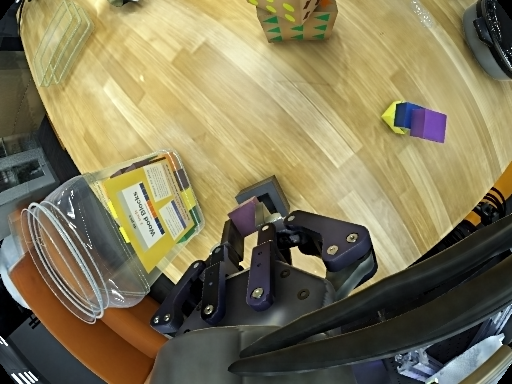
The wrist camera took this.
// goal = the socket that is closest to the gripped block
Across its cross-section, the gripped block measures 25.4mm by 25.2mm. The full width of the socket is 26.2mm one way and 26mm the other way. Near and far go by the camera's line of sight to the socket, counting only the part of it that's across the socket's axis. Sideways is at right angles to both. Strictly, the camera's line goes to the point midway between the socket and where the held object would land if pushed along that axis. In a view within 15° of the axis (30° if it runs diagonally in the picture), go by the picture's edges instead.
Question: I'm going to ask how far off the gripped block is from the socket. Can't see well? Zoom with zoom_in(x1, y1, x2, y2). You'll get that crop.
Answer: zoom_in(220, 170, 320, 270)
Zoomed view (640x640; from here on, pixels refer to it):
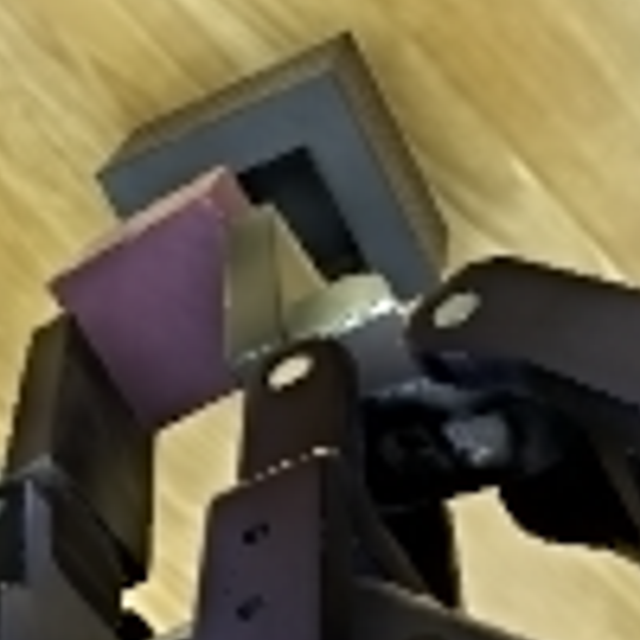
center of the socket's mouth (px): (272, 238)
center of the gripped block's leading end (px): (197, 275)
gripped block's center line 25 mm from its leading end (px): (174, 319)
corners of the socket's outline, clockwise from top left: (172, 202), (305, 144), (372, 274), (240, 326)
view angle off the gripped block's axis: 15°
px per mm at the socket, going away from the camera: 5.3
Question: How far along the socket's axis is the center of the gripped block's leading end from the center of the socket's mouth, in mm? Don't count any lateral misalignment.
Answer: Hard to tell at this size: roughly 12 to 37 mm. A closer look would settle it.
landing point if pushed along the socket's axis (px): (238, 199)
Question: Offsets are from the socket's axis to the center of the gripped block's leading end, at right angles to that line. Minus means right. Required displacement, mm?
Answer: -8.2 mm
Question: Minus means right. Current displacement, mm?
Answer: 8.2 mm
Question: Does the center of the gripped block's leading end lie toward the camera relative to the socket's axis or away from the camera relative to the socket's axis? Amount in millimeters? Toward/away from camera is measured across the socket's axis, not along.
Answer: toward, 3.8 mm
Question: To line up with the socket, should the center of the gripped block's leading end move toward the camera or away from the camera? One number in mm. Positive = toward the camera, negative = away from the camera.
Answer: -3.8
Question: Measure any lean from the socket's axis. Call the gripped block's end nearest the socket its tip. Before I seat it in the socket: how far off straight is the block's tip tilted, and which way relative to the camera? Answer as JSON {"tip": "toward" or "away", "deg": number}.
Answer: {"tip": "away", "deg": 12}
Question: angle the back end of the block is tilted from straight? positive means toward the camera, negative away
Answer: +12°
